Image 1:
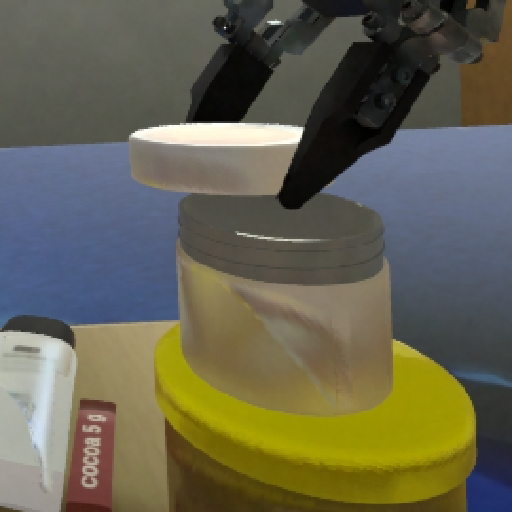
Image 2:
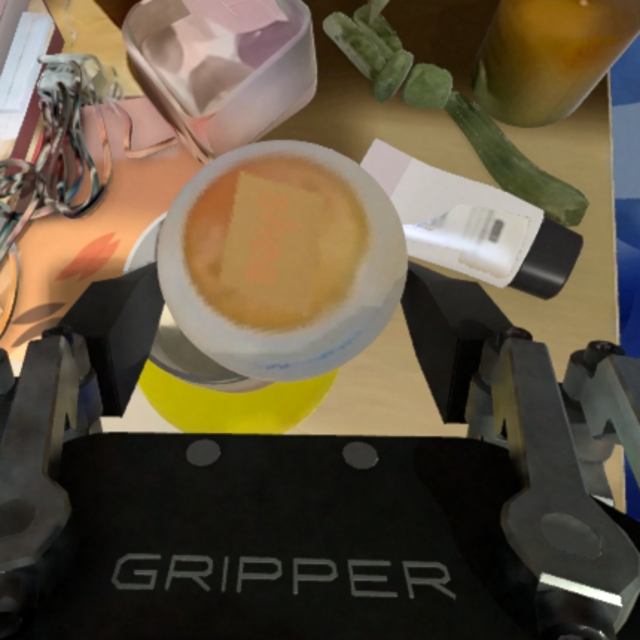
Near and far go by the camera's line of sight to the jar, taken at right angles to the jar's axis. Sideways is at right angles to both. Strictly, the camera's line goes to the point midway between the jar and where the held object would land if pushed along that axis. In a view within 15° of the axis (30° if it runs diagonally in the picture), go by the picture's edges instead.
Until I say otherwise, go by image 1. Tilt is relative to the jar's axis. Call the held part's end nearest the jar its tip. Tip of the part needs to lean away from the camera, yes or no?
Yes

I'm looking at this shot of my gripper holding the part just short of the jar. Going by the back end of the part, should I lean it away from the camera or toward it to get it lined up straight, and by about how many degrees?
Toward the camera, 4°

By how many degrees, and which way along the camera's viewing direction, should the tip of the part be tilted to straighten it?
4° away from the camera

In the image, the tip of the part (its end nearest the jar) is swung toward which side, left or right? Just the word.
right

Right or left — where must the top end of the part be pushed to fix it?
It must be pushed to the right.

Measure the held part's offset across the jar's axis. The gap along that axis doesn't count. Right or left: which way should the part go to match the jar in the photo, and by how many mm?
Right, 15 mm

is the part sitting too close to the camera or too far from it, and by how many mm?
too far from the camera, 17 mm
